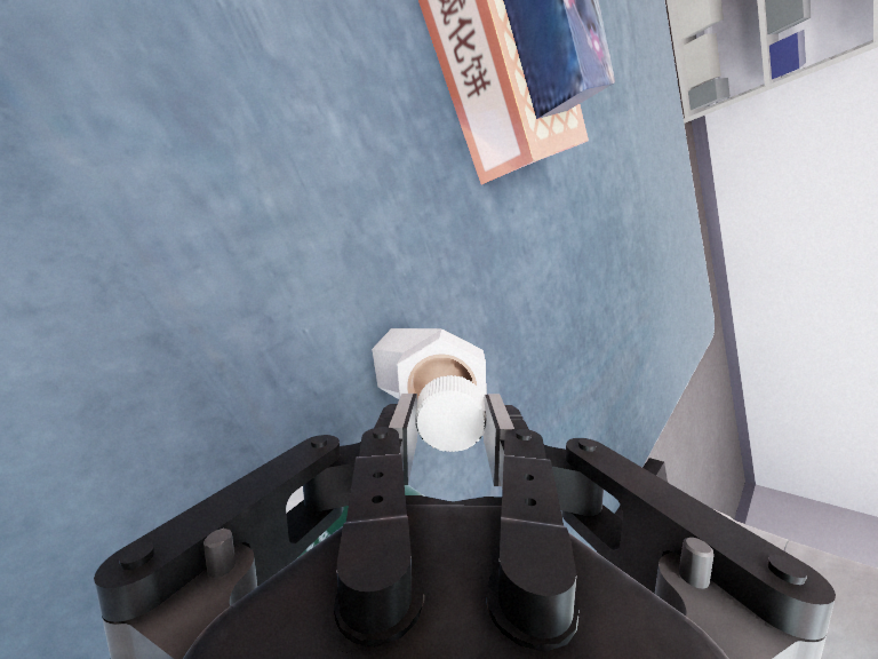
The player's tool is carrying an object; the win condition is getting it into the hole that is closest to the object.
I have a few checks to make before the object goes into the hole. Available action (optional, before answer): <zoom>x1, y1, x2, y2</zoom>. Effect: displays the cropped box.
<zoom>380, 310, 510, 440</zoom>
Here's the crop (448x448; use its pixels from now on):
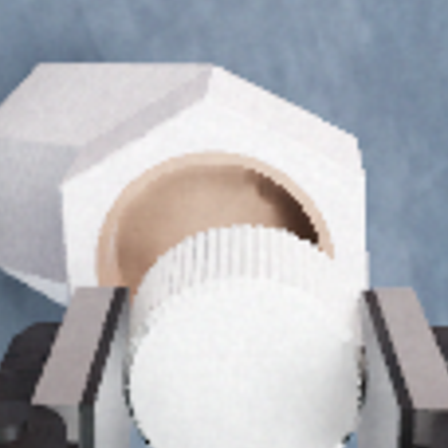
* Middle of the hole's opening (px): (214, 266)
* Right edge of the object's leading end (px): (361, 340)
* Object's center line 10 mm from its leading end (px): (244, 371)
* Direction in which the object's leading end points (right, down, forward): [0.04, -0.33, 0.94]
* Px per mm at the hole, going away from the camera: 6.1
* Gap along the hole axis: 23.4 mm
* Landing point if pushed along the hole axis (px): (250, 263)
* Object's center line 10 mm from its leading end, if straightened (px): (243, 362)

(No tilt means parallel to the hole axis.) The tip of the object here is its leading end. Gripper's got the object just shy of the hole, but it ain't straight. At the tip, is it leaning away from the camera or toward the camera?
Toward

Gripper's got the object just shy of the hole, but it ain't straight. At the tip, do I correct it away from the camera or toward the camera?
Away

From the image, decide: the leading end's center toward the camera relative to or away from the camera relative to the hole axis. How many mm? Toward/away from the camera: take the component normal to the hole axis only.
1.1 mm toward

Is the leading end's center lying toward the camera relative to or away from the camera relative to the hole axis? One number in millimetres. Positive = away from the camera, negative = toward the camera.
-1.1
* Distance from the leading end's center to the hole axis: 5.5 mm
